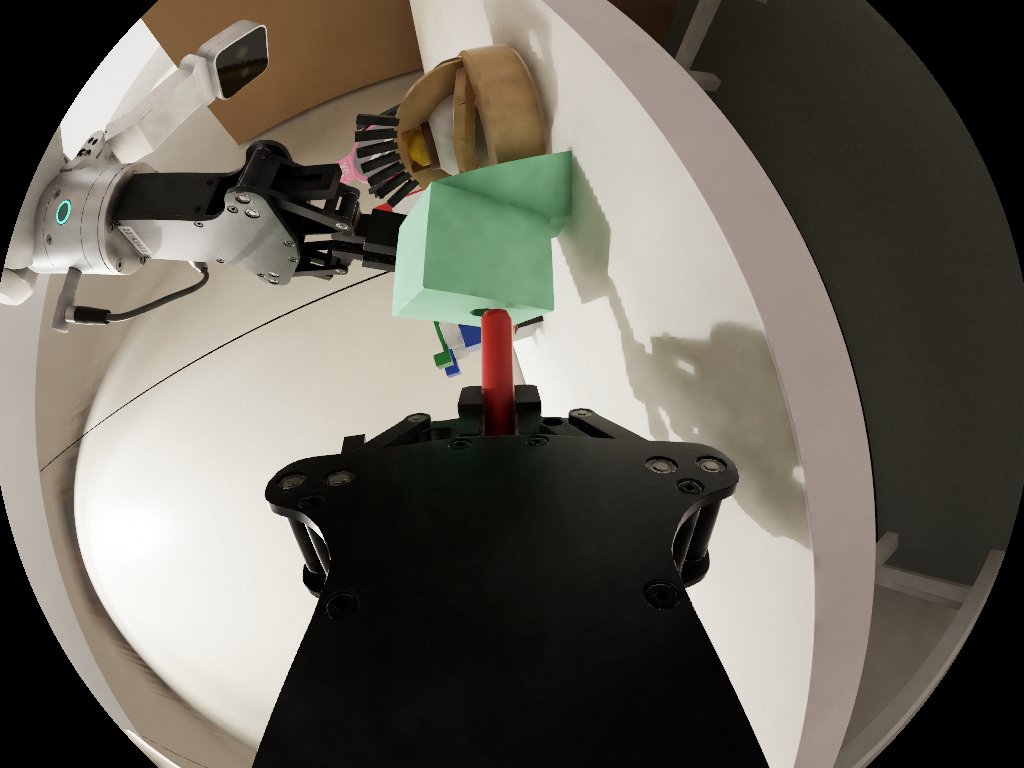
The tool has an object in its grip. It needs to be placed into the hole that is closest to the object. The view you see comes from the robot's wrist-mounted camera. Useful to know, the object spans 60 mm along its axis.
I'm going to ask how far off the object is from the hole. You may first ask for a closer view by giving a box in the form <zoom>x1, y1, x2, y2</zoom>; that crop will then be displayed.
<zoom>420, 290, 590, 460</zoom>
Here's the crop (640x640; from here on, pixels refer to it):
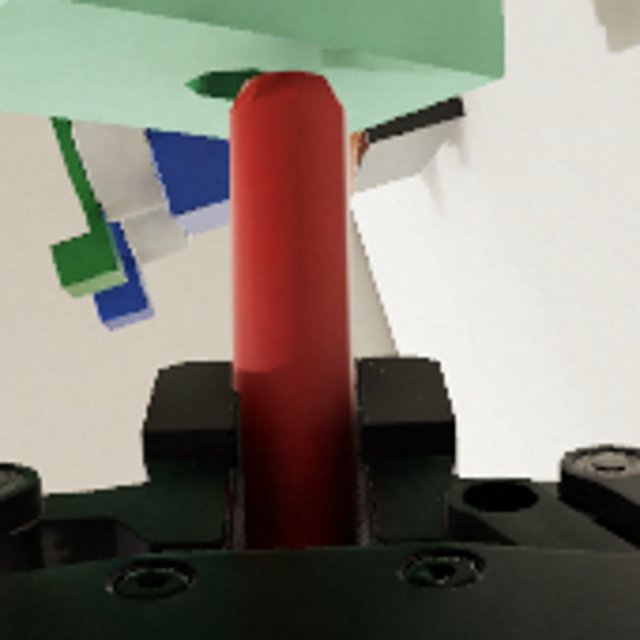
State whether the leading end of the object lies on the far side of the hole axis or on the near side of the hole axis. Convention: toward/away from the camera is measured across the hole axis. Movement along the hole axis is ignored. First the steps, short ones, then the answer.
Leading end at (288, 81), hole at (244, 85)
Gap along the axis ≈ 2.2 mm
Pushed straight in, it lands at (288, 58)
Its miss has a component of 27.6 px to the near side
Scale that way ≈ 3.01 px/mm
Offset = 27.6 / 3.01 = 9.2 mm
=> near side
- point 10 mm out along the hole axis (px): (244, 186)
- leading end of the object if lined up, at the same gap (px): (244, 107)
